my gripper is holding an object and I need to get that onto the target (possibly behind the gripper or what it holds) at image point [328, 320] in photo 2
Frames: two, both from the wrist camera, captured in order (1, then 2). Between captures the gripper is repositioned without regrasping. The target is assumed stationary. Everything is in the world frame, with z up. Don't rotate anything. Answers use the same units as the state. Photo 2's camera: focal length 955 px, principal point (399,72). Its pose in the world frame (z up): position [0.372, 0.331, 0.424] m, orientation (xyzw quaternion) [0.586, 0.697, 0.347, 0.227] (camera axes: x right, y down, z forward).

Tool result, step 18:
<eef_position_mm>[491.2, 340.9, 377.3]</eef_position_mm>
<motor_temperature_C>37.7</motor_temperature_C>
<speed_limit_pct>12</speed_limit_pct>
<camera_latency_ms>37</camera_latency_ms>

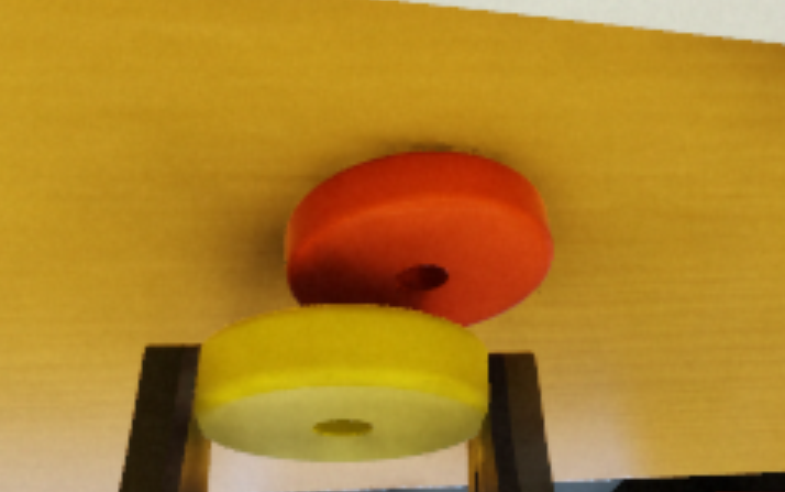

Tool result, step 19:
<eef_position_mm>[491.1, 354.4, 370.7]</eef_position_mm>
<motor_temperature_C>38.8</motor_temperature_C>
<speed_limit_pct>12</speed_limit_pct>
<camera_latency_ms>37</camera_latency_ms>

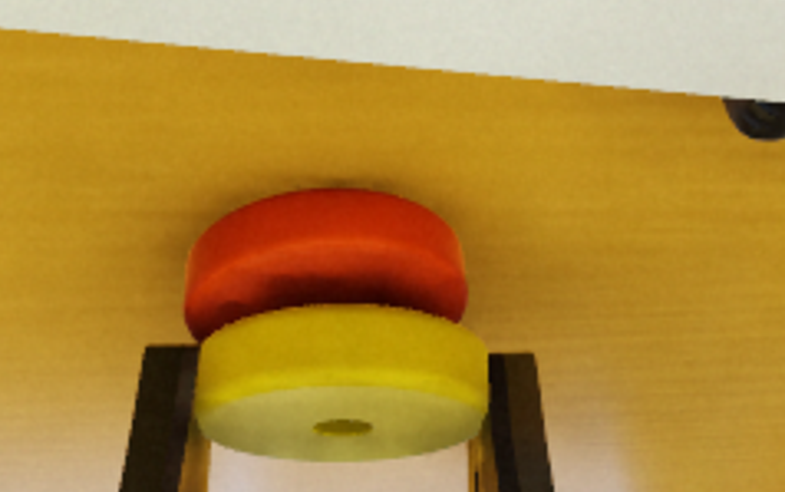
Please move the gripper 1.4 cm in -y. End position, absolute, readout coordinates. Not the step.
[491.1, 340.4, 370.7]

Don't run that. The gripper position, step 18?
[491.2, 340.9, 377.3]

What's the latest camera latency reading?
37 ms
